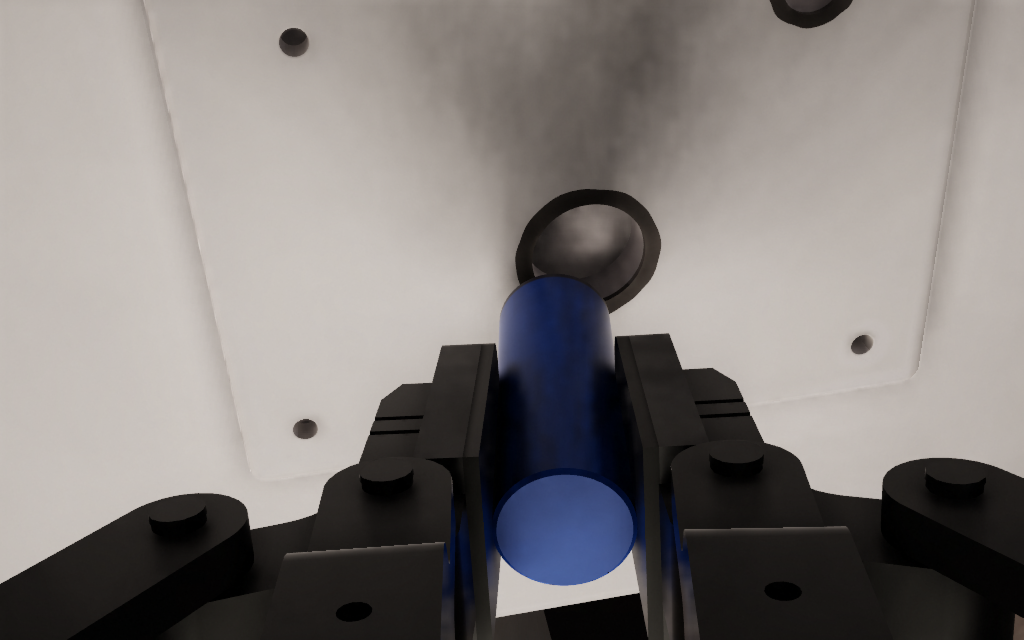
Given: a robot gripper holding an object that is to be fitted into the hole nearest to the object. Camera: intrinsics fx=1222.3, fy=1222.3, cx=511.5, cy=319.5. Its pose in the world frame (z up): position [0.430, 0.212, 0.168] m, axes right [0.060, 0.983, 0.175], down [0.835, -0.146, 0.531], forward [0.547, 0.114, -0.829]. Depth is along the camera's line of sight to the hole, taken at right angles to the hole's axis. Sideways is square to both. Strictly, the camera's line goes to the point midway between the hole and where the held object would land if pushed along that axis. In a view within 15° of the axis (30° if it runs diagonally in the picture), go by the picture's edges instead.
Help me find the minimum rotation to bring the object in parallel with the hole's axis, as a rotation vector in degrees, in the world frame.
[-10, 6, 0]
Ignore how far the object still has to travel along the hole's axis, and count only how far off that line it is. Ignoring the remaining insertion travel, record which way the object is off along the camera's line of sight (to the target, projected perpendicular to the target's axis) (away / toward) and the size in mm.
Away, 3.4 mm
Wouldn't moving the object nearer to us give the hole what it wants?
Yes
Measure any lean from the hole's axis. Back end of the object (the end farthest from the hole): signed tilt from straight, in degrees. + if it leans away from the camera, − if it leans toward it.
-8°
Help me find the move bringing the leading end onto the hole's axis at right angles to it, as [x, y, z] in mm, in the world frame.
[-5.7, 7.0, 0.0]
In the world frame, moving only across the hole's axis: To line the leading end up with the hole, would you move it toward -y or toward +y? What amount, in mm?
+y, 7.0 mm
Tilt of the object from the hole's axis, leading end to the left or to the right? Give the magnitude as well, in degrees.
right, 8 degrees
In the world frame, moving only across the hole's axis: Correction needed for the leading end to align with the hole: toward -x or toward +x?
-x
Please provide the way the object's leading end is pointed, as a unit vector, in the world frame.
[0.10, 0.18, -0.98]
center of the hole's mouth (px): (589, 256)
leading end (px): (554, 322)
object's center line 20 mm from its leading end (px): (557, 393)
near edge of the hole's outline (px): (570, 209)
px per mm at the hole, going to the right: 6.8
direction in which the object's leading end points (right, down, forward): [0.01, -0.46, 0.89]
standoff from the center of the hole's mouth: 7.4 mm
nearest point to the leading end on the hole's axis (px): (600, 281)
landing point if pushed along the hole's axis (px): (544, 295)
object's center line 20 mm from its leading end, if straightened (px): (585, 403)
